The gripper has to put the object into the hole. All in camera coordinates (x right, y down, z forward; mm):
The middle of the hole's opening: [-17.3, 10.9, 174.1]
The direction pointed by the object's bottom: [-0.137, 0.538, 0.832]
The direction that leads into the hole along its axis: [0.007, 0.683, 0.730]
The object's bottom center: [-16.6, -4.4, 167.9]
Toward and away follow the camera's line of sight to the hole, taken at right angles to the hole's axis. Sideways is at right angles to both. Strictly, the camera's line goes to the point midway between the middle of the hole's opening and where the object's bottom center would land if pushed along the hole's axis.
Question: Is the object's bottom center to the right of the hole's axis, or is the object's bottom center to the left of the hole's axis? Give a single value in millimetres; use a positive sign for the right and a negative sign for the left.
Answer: 1.8
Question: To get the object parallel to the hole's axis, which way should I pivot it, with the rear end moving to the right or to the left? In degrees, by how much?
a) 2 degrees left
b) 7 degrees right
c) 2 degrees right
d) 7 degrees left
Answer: d
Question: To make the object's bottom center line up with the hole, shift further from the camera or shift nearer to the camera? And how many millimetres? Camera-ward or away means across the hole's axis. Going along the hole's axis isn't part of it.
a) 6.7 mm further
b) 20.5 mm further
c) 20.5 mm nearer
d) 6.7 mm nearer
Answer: d
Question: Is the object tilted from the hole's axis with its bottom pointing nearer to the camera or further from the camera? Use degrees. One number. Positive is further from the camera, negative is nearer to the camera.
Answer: 11
